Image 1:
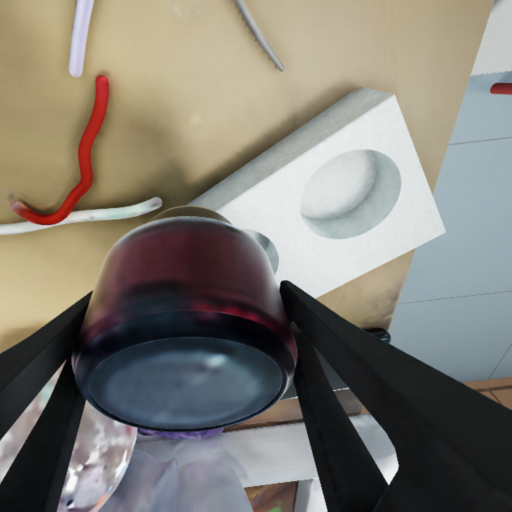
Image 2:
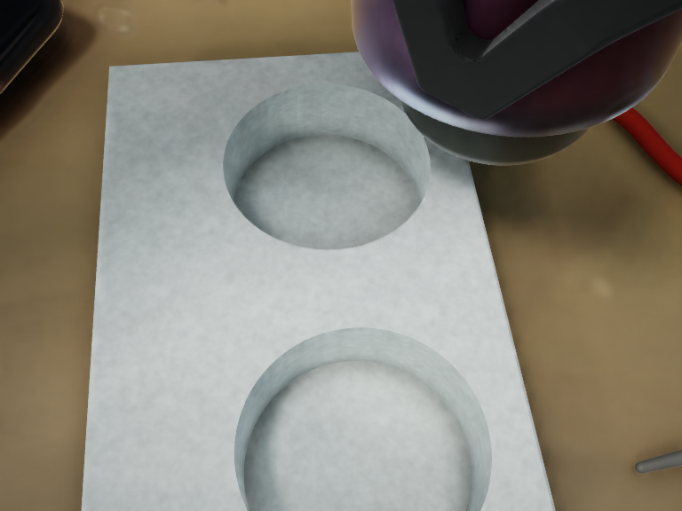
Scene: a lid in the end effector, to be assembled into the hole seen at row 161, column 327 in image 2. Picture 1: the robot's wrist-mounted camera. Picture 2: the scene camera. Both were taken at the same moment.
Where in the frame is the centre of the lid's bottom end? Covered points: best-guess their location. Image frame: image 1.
(190, 243)
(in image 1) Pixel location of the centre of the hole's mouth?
(234, 265)
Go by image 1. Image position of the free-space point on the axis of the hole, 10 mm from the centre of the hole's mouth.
(236, 277)
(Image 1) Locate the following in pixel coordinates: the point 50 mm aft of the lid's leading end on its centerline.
(189, 342)
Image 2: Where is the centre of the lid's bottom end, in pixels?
(495, 96)
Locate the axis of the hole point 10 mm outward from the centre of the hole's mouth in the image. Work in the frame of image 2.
(328, 137)
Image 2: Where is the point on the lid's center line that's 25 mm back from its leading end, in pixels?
(513, 14)
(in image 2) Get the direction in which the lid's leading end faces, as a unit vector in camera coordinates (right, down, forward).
[0.03, 0.52, 0.86]
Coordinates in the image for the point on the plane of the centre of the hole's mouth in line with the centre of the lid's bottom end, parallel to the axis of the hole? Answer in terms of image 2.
(478, 145)
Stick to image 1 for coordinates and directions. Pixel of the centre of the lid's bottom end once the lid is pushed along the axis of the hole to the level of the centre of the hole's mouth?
(190, 221)
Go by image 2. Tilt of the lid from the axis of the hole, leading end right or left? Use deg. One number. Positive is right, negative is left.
4
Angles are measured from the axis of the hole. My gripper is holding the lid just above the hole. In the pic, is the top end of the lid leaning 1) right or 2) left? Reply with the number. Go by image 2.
2
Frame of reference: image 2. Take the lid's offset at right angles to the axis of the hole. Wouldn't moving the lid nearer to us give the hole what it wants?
Yes
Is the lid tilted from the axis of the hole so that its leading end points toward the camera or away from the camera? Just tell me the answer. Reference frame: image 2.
Toward
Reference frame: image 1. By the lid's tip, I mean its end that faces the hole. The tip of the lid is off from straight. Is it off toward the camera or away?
toward
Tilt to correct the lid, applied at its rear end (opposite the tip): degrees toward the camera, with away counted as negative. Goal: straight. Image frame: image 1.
4°
